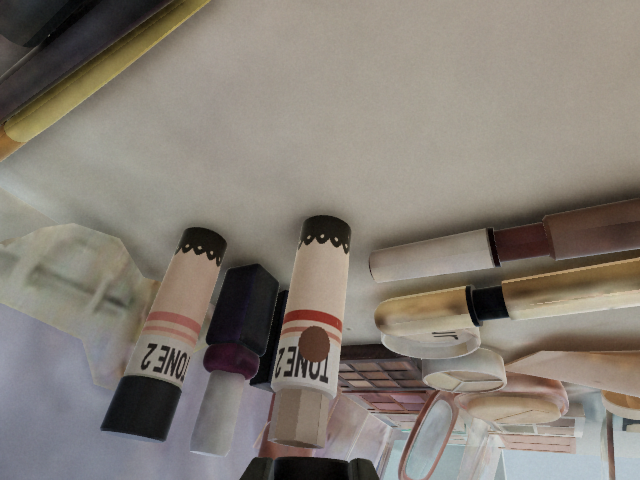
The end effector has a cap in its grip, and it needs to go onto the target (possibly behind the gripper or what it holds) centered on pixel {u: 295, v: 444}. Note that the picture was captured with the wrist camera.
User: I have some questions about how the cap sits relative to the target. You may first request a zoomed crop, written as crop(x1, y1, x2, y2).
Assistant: crop(240, 330, 390, 480)
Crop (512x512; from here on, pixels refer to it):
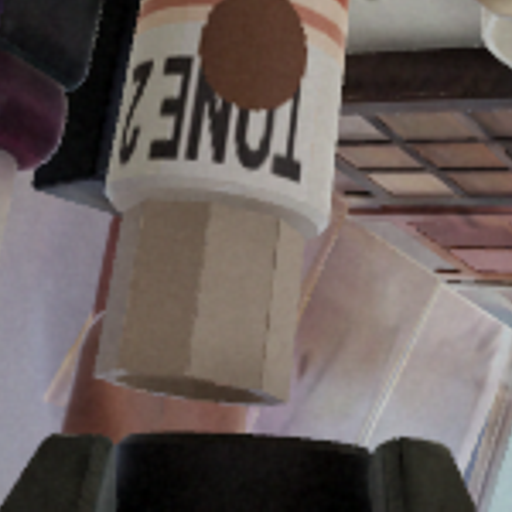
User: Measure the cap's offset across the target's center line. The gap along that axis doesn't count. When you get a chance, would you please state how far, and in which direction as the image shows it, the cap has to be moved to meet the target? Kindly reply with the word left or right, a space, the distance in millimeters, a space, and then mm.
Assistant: left 4.8 mm
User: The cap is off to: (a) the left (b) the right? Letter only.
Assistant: b
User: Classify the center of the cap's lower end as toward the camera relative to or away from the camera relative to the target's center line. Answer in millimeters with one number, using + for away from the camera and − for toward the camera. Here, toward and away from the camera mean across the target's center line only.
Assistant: -1.9
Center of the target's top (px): (190, 389)
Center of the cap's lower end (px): (246, 443)
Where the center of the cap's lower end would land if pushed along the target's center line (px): (252, 396)
